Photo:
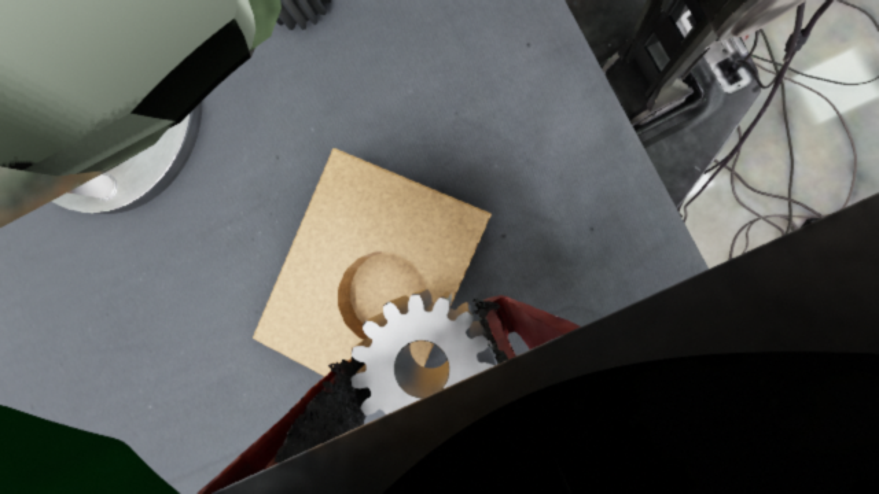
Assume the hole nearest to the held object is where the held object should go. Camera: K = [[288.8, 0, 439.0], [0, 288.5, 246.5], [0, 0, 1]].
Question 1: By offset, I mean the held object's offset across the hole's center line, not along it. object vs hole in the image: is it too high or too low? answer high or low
low
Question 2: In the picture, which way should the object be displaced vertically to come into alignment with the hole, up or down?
Up
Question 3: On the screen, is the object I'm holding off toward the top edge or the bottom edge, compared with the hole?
bottom
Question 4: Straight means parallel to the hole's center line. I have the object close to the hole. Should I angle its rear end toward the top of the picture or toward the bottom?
Bottom
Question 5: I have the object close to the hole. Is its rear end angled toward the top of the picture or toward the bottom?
Top
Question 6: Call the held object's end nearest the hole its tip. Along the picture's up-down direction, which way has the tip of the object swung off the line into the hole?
Downward
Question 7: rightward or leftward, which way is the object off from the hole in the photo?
rightward
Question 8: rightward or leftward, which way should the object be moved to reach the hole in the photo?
leftward
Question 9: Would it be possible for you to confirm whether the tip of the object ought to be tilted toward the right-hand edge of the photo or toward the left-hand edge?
It ought to be tilted toward the right-hand edge.
